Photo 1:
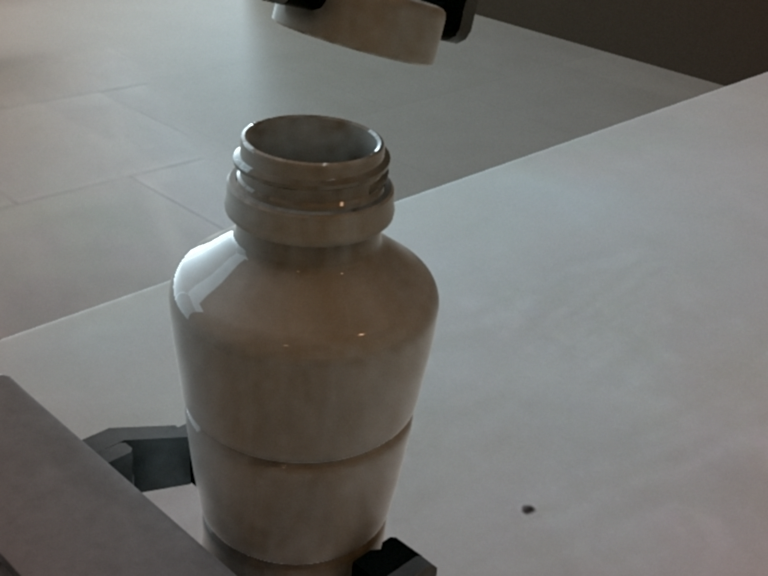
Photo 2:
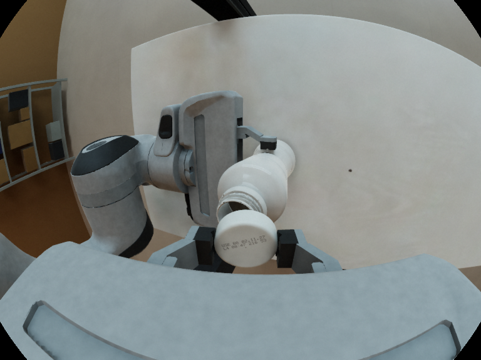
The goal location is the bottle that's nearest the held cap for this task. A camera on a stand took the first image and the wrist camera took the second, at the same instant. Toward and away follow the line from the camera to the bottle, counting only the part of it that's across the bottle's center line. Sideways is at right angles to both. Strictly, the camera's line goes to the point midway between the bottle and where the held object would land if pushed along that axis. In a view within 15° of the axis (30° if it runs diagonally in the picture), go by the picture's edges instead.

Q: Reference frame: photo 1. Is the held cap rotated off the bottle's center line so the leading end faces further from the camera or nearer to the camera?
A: Nearer
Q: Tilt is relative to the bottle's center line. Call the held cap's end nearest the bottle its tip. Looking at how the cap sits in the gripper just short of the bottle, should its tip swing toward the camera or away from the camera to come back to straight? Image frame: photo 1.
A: Its tip should swing 10° away from the camera.
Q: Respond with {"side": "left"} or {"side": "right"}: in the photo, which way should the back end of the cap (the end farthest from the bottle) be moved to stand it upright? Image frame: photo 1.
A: {"side": "left"}
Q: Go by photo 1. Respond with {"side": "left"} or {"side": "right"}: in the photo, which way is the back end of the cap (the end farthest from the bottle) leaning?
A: {"side": "right"}
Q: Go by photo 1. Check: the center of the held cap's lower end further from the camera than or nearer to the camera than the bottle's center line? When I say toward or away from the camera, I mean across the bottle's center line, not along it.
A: Further
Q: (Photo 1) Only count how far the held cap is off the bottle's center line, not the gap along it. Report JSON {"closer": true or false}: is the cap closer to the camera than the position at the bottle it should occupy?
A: {"closer": false}
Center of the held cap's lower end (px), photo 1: [352, 42]
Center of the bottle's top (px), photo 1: [313, 137]
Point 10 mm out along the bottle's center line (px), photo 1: [315, 95]
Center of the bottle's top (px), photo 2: [235, 219]
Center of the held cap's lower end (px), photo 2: [246, 234]
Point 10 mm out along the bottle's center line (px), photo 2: [230, 226]
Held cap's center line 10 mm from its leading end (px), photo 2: [245, 245]
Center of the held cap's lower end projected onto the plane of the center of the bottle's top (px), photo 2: [254, 219]
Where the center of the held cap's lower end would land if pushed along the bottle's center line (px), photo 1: [347, 121]
